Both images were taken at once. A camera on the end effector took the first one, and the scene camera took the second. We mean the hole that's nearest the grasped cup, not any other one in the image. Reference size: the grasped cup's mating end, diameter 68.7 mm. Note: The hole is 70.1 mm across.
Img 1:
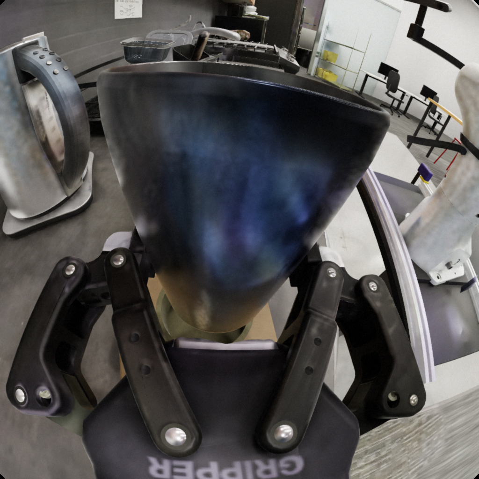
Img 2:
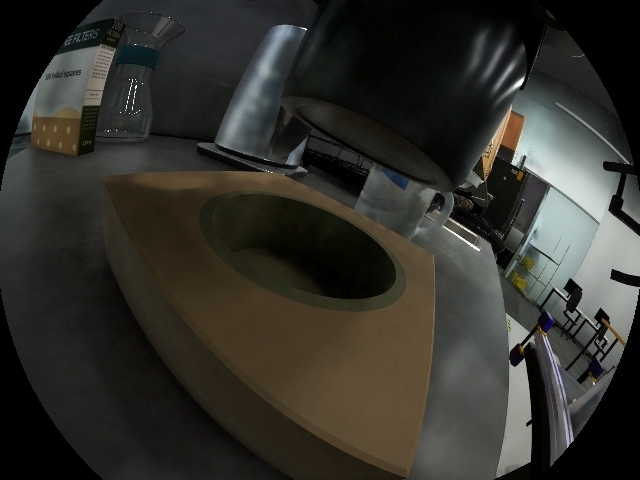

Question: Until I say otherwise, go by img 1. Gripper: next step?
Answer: Tilt the grasped cup's tail end 8° nearer to the camera, pivoting on its leading end. Move the grasped cup 7.9 mm to the left and 1.2 mm further from the camera. Then slide it straight in.
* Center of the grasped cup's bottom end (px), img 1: (216, 291)
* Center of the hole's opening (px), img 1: (204, 308)
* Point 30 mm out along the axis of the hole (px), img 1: (204, 293)
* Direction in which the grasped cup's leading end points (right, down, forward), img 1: [-0.14, 0.70, 0.70]
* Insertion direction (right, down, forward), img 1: [-0.12, 0.60, 0.79]
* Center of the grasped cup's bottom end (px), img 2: (366, 145)
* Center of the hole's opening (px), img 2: (310, 231)
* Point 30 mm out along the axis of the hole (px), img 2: (341, 154)
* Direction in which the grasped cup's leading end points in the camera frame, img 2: [-0.45, 0.84, 0.29]
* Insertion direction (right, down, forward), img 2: [-0.35, 0.85, 0.39]
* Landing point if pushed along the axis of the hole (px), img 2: (324, 243)
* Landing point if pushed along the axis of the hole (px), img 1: (214, 309)
